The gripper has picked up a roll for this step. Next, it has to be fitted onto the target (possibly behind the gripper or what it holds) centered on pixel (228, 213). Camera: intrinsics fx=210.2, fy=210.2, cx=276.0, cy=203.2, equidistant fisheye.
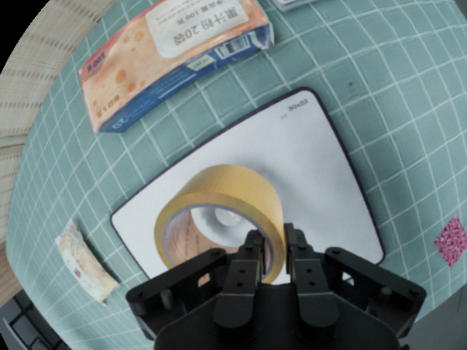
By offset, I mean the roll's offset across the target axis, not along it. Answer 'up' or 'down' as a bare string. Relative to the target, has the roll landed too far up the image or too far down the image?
up
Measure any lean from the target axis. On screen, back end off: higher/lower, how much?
Lower, 11°
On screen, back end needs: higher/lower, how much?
Higher, 11°
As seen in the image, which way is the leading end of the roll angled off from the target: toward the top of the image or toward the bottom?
top
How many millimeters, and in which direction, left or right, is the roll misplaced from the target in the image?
6.0 mm, right
